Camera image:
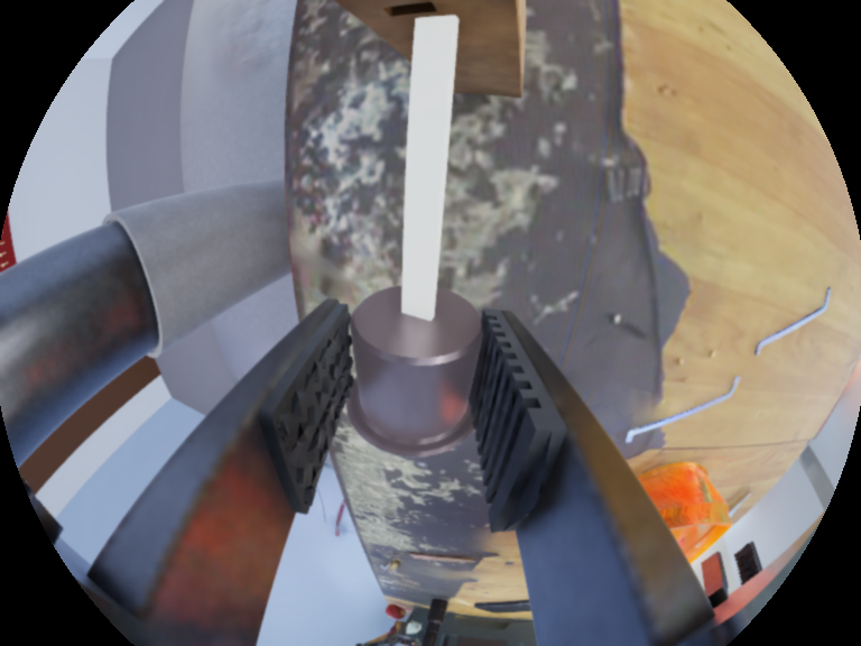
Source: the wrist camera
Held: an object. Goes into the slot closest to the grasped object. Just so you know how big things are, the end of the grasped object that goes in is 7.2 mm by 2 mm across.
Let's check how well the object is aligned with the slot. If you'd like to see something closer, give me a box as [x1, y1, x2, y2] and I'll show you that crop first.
[350, 0, 540, 190]
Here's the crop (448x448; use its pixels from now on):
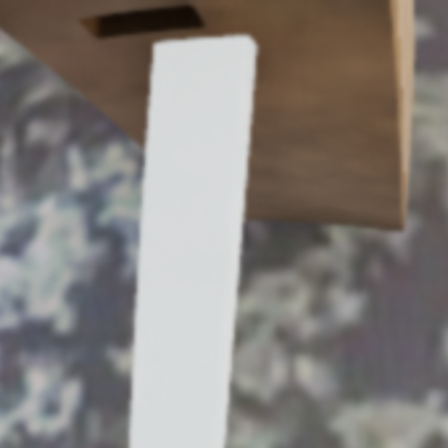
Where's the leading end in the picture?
(205, 41)
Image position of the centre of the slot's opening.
(141, 21)
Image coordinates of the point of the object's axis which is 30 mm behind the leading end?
(178, 414)
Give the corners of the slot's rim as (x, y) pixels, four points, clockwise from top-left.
(76, 19), (192, 4), (206, 27), (95, 39)
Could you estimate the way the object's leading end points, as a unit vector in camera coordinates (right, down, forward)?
[0.06, -0.81, -0.58]
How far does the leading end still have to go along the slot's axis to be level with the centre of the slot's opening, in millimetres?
3.1 mm
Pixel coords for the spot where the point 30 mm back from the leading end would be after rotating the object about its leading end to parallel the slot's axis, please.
(174, 417)
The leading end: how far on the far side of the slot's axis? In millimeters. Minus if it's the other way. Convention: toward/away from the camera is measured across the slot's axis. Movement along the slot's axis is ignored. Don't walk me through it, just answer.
-2.6
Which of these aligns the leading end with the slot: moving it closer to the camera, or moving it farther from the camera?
farther
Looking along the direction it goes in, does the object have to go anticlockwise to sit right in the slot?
No
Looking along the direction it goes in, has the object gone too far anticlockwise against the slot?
Yes
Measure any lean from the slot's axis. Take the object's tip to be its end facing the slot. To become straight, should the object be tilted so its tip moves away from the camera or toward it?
It should be tilted so its tip moves away from the camera.
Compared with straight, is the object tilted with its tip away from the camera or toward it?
It's tilted with its tip toward the camera.
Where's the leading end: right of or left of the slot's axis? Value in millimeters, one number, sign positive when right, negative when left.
4.7
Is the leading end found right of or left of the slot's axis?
right
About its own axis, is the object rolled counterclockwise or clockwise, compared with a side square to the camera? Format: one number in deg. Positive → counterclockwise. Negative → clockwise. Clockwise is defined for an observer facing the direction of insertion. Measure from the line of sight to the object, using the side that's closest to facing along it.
23
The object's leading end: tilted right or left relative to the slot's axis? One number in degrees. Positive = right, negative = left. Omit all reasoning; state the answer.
-1
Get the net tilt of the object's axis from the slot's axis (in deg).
7°
